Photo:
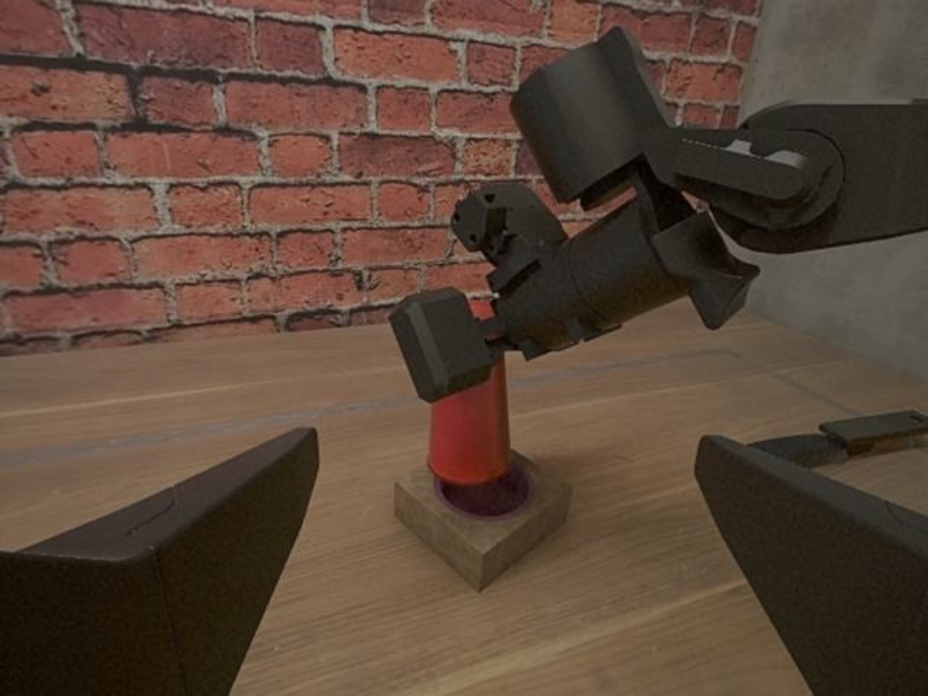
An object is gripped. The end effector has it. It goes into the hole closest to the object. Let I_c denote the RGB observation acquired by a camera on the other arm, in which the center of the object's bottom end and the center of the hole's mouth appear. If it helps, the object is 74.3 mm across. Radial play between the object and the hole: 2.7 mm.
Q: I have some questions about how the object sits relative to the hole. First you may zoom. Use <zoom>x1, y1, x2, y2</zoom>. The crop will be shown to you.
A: <zoom>380, 300, 580, 500</zoom>
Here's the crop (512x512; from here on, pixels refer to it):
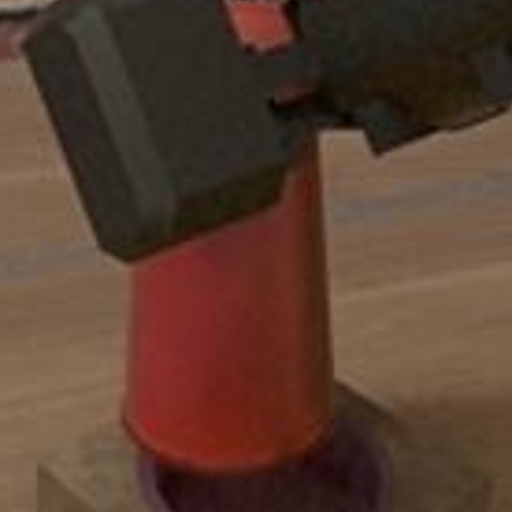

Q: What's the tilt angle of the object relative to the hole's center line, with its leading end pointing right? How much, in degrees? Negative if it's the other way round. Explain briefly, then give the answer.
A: Leading end at [229, 408]
50 mm back along its center line: [228, 279]
If it were straight, that would be at [239, 283]
The difference has a component of 10.8 px left
At about 3.07 px/mm, that's 10.8 / 3.07 = 3.5 mm
Its tail end leans asin(3.5 / 50) = 4° that way, so its leading end points right
=> 4

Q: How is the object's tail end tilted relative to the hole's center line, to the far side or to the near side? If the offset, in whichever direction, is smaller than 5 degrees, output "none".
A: none
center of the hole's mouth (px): [267, 470]
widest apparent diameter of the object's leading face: 218 px
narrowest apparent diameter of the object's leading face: 127 px
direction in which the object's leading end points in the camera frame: [0.01, 0.93, 0.37]
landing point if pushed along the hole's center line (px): [225, 464]
